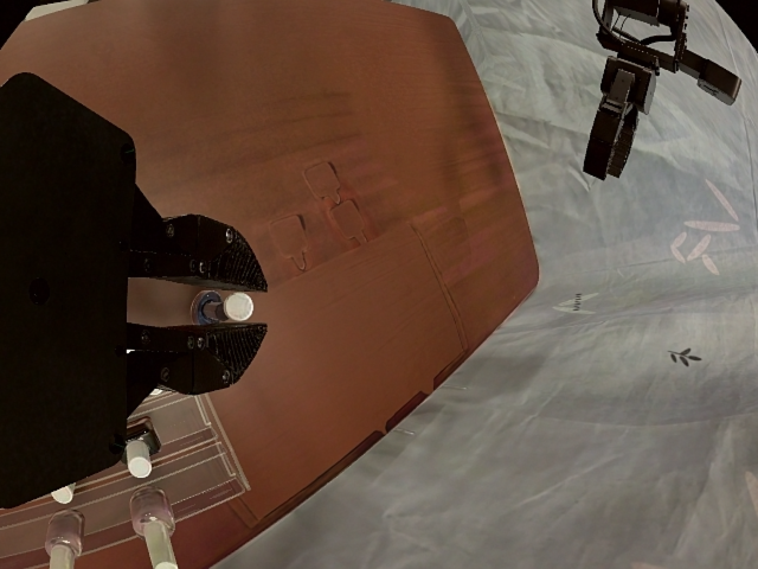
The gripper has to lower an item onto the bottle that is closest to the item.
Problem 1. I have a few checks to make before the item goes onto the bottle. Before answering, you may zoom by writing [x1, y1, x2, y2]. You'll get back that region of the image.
[180, 240, 300, 360]
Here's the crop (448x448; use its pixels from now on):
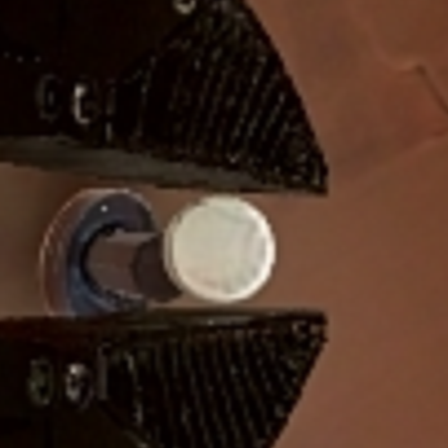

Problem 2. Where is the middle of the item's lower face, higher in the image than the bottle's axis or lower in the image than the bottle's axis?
Higher

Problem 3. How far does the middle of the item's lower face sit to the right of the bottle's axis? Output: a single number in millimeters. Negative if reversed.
2.5

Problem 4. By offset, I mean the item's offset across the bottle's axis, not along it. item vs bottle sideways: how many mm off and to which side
2.5 mm, right

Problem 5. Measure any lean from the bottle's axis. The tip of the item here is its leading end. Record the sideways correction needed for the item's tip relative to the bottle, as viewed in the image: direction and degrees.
Left, 15°

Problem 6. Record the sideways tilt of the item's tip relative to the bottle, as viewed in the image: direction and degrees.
Right, 15°

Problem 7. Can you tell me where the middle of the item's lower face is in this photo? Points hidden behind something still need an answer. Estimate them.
(213, 250)

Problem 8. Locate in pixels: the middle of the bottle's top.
(163, 268)

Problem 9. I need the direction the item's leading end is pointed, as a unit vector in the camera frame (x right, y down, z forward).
[-0.42, 0.06, 0.91]

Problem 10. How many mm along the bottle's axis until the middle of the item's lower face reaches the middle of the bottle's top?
Can't tell exactly from nearly end-on: probably 16 to 42 mm. A side view would settle it.

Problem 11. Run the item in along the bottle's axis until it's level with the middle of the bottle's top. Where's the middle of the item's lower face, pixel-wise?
(175, 248)
